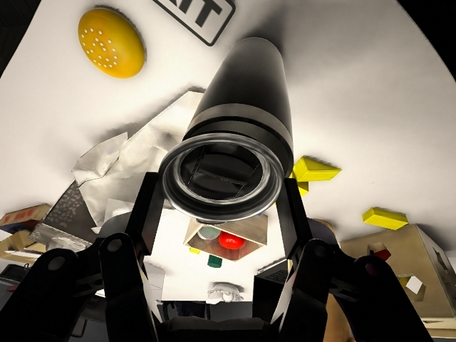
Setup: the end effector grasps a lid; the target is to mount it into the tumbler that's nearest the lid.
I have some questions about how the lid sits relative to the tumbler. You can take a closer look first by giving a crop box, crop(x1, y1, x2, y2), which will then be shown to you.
crop(90, 40, 340, 290)
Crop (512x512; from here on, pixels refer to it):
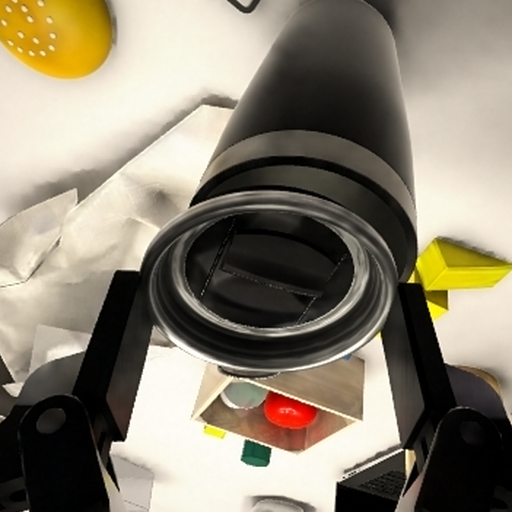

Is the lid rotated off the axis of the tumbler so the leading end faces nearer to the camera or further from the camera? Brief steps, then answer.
If it were straight, the lid would be seen about 50° from end-on
It's seen about 46° from end-on
Its back end leans 50 - 46 = 4° nearer to the camera, so its leading end points further from the camera
Answer: further

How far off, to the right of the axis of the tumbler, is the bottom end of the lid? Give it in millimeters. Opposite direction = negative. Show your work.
Leading end at (269, 273), tumbler at (297, 254)
Gap along the axis ≈ 9.3 mm
Pushed straight in, it lands at (275, 250)
Its miss has a component of 22.7 px to the left
Scale that way ≈ 3.25 px/mm
Offset = 22.7 / 3.25 = 7.0 mm
Answer: -7.0

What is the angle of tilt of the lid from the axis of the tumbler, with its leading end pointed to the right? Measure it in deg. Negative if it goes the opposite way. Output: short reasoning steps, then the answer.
Leading end at (269, 273)
10 mm back along its center line: (269, 299)
If it were straight, that would be at (263, 300)
The difference has a component of 5.3 px to the right
At about 3.58 px/mm, that's 5.3 / 3.58 = 1.5 mm
Its back end leans asin(1.5 / 10) = 9° that way, so its leading end points to the left
Answer: -9
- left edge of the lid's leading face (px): (158, 261)
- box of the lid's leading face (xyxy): [159, 181, 379, 338]
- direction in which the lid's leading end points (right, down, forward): [0.00, -0.71, 0.71]
